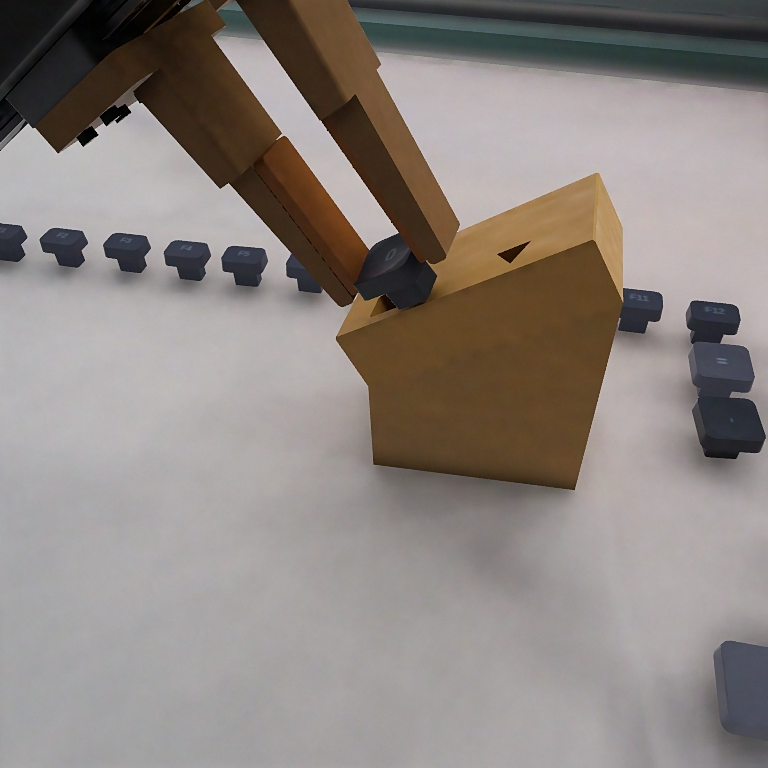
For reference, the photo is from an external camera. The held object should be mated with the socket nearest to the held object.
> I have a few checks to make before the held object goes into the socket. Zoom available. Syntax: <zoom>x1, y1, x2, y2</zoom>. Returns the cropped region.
<zoom>340, 180, 520, 360</zoom>
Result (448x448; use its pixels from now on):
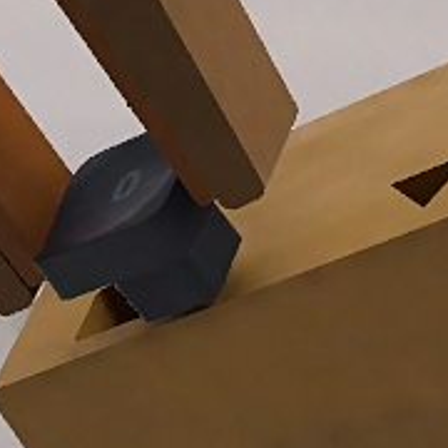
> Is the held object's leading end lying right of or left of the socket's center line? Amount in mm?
6.2 mm right
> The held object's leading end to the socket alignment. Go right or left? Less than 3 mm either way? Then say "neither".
left
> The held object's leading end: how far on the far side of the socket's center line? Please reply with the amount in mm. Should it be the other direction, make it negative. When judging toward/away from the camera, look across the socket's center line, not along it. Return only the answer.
-8.0
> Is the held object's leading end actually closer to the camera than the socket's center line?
yes
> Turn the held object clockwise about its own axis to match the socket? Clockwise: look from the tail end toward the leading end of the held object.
no
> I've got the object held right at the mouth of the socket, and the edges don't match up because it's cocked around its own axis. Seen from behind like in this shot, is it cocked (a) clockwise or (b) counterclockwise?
a
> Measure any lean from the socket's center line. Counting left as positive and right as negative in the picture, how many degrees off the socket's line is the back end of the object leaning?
7.0°
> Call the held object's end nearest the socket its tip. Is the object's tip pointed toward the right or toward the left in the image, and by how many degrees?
Toward the right, 7.0°
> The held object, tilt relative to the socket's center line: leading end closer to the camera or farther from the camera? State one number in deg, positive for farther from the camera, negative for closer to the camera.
3.9
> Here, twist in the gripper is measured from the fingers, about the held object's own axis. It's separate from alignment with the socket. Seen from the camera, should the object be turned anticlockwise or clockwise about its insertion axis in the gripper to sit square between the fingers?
Anticlockwise
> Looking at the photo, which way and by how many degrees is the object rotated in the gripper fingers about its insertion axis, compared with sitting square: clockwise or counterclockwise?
clockwise, 7.3°
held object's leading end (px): x=193, y=279
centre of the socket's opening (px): x=127, y=299
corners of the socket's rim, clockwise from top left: x=98, y=290, x=180, y=256, x=158, y=310, x=72, y=343
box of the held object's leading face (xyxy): [143, 234, 244, 324]
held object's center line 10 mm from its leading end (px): x=128, y=198
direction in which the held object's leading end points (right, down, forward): [0.59, 0.64, 0.49]
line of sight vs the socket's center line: 68.9°
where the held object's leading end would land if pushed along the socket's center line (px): x=200, y=291
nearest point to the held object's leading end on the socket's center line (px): x=119, y=288
